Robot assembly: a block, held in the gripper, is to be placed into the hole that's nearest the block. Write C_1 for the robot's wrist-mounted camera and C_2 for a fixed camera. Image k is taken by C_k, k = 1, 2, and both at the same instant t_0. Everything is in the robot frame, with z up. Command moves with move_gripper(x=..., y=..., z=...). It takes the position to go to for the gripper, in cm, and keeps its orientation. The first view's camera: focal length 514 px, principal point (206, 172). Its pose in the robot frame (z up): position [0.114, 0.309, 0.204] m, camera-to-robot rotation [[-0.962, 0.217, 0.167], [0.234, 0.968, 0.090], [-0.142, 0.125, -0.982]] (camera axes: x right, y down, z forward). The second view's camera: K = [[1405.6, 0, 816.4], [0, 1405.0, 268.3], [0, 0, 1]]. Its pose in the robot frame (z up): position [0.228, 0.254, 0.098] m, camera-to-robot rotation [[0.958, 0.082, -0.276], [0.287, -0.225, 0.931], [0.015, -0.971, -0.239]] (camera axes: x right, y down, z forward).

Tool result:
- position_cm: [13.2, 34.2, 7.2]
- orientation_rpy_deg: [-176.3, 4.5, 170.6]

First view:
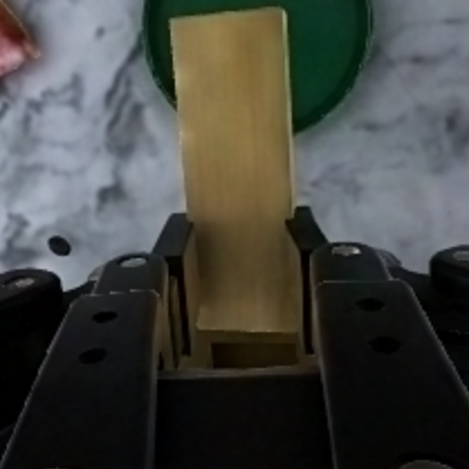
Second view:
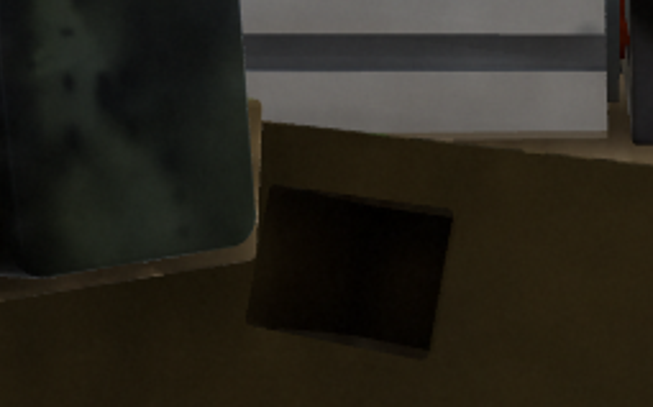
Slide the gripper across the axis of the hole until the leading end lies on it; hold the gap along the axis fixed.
move_gripper(x=13.3, y=33.9, z=6.5)
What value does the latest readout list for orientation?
[-176.3, 4.5, 170.6]
